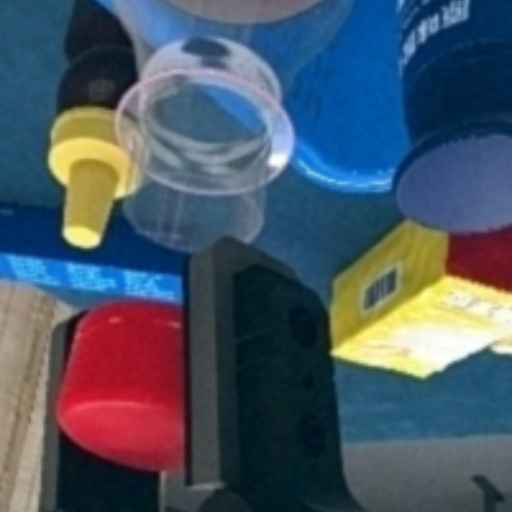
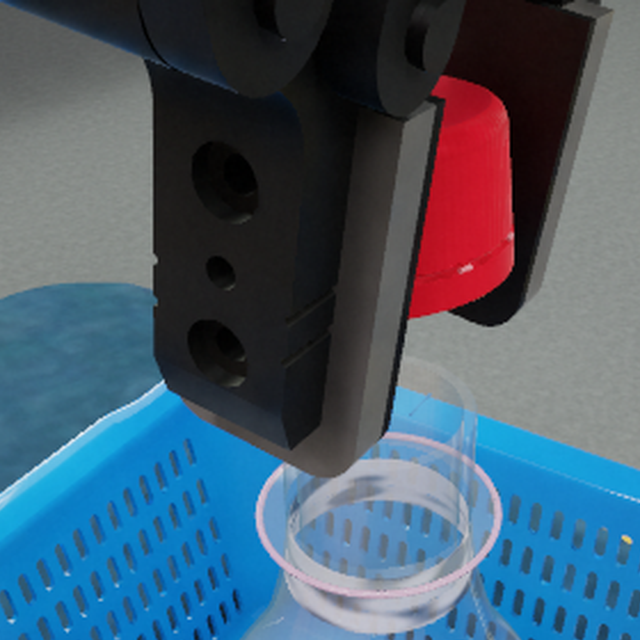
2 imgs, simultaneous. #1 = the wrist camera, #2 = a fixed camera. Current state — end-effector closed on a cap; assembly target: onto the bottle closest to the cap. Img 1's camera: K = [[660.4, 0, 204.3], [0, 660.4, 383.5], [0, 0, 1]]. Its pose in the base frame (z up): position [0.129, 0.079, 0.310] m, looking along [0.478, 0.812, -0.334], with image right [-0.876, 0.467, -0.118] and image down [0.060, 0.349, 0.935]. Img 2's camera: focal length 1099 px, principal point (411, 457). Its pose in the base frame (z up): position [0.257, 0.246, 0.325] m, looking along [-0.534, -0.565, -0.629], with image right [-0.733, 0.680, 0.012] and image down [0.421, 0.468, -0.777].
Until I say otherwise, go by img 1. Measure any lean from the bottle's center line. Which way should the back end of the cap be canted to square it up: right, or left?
It should be canted right.
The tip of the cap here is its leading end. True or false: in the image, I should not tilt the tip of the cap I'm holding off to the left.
False
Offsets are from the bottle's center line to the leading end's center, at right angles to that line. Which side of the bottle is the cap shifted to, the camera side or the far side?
The far side, 6.3 mm.
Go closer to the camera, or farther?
Closer.
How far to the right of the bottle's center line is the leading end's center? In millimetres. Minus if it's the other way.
-1.4
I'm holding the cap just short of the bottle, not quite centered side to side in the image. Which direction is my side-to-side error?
Leftward.
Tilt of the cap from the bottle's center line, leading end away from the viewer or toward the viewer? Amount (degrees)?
8 degrees away
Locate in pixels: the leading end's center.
(164, 351)
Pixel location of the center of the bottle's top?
(192, 216)
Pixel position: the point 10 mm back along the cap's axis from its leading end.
(153, 402)
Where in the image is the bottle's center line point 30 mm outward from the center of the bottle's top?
(169, 374)
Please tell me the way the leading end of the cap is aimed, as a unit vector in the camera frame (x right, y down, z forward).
[0.16, -0.87, 0.47]
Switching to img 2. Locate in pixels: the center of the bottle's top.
(378, 408)
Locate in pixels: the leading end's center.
(371, 265)
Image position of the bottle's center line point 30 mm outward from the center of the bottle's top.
(376, 185)
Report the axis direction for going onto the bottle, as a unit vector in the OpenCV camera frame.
[-0.01, 0.78, 0.63]
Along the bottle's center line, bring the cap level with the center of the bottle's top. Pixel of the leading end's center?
(373, 439)
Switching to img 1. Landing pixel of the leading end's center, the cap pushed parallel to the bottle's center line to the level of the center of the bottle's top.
(182, 234)
